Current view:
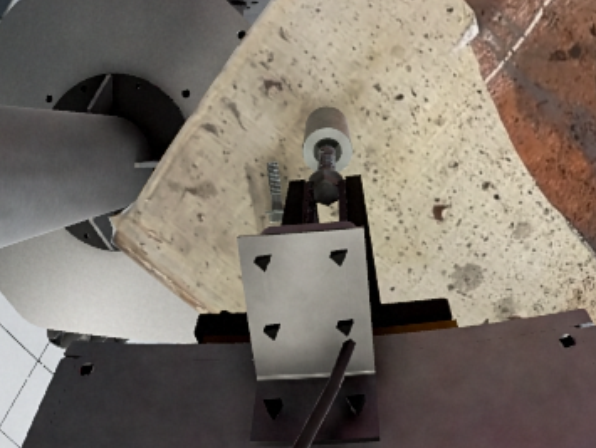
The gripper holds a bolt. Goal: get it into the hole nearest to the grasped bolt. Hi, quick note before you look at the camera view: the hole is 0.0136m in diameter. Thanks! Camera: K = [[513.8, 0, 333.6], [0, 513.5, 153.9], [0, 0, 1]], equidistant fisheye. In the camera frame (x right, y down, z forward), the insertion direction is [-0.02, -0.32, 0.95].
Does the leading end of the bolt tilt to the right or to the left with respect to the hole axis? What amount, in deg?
1° right
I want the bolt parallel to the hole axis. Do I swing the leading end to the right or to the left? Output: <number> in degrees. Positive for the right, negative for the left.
-1
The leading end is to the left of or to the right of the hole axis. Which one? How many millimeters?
0.2 mm left
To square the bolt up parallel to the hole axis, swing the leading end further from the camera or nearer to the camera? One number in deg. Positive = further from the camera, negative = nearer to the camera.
8
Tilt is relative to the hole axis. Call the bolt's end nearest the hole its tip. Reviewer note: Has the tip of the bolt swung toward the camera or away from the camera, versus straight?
The tip has swung 8° toward the camera.
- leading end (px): (327, 152)
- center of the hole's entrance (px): (327, 151)
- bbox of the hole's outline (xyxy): [313, 137, 342, 165]
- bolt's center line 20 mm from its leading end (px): (326, 173)
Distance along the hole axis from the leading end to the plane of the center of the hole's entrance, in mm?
Hard to tell at this size: about 0 to 22 mm. A closer look would settle it.
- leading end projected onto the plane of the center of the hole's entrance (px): (326, 151)
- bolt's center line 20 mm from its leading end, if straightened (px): (327, 167)
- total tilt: 8°
